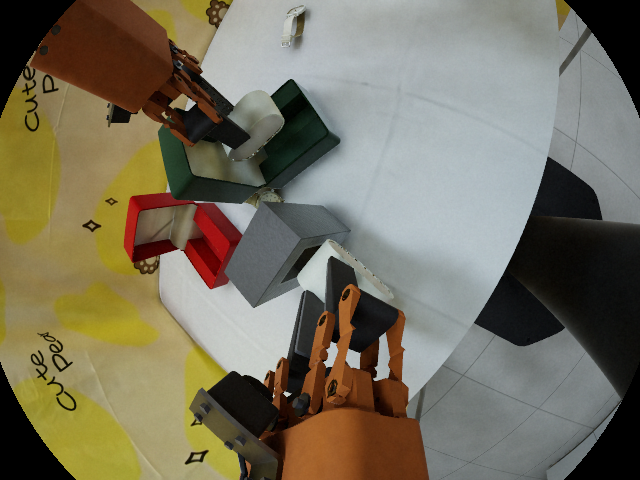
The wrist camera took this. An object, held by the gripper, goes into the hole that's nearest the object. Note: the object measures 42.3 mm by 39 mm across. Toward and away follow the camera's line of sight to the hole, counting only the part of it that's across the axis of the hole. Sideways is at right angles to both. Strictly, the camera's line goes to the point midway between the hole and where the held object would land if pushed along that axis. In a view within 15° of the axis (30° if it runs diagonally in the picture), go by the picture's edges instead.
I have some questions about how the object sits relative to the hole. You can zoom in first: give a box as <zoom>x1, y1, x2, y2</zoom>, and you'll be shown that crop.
<zoom>270, 200, 370, 300</zoom>
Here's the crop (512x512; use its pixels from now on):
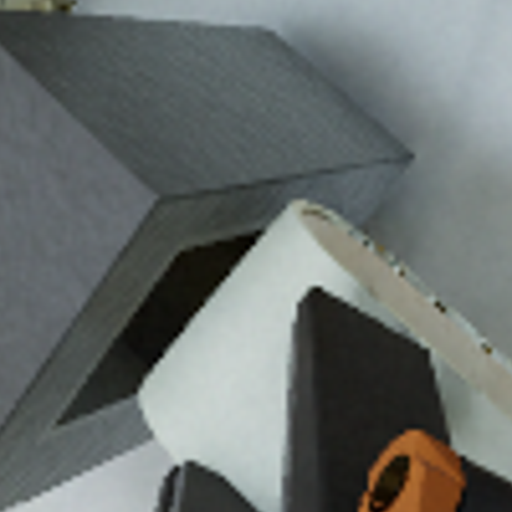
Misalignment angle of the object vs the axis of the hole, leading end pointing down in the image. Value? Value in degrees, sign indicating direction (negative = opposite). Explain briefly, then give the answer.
Leading end at (223, 290)
10 mm back along its center line: (264, 328)
If it were straight, that would be at (264, 329)
The difference has a component of 0.9 px up in the image
At about 5.82 px/mm, that's 0.9 / 5.82 = 0.2 mm
Its back end leans asin(0.2 / 10) = 1° that way, so its leading end points down in the image
So: +1
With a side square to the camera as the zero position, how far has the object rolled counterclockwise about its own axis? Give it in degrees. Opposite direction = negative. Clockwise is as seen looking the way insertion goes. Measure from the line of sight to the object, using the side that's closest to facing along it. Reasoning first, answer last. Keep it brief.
Across its leading end, its midline runs from (152, 378) to (298, 197)
Square to the camera, that would run from (140, 378) to (306, 201)
So it's rolled about 16° counterclockwise
So: +16
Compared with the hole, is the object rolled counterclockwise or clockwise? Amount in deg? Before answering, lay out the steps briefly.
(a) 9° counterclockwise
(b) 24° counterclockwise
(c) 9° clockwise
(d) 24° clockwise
Across its leading end, its midline runs from (152, 378) to (298, 197)
Matched to the hole, that would run from (161, 375) to (291, 197)
So it's rolled about 9° clockwise
So: c
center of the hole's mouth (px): (170, 324)
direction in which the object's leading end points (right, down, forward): [-0.71, -0.64, 0.28]
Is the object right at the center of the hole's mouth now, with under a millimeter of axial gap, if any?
no
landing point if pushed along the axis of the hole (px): (202, 270)
